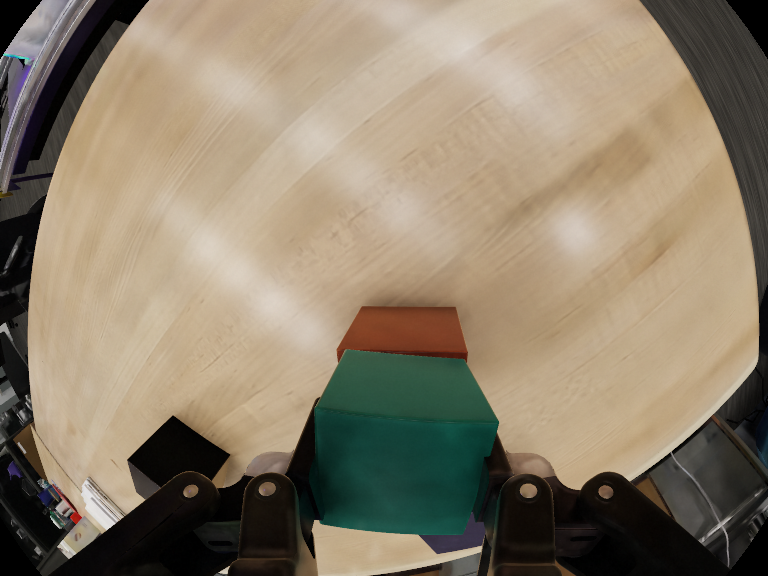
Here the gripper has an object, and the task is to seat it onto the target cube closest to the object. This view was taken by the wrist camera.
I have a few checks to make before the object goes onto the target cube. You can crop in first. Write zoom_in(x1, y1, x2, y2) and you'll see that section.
zoom_in(250, 260, 550, 560)
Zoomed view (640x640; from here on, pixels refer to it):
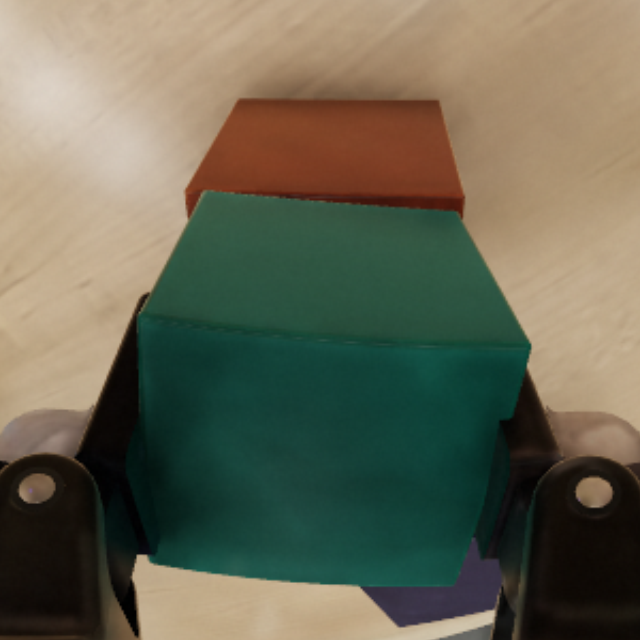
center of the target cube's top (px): [324, 308]

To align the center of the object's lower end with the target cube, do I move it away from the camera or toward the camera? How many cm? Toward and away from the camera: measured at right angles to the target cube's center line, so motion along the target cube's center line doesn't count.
away, 0.3 cm

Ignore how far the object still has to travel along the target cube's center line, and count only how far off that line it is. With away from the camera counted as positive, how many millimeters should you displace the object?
3 mm
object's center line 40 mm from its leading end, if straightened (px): [293, 488]

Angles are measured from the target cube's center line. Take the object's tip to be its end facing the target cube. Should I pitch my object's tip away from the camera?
No.

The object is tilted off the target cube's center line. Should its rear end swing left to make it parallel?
yes

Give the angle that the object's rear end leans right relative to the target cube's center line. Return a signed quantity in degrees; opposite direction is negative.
3
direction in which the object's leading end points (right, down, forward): [0.06, -0.13, 0.99]
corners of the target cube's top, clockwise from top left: [181, 188], [467, 193], [444, 400], [209, 391]
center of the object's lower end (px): [319, 313]

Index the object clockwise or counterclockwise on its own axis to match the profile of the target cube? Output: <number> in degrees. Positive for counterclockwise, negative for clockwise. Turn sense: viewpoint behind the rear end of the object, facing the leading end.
6

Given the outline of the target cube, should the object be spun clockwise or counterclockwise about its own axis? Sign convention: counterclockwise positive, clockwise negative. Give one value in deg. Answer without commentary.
6

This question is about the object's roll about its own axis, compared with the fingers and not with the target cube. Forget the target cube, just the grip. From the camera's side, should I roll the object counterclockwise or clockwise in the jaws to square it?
counterclockwise

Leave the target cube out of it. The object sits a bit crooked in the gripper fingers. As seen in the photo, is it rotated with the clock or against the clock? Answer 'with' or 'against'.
with
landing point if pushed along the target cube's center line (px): [322, 297]
